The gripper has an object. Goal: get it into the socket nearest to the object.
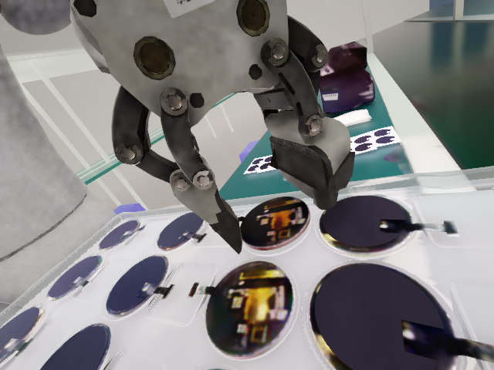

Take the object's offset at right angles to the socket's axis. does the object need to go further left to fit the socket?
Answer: yes

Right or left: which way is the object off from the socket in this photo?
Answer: It's off to the right.

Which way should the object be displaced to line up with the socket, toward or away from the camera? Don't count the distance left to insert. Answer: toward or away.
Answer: away
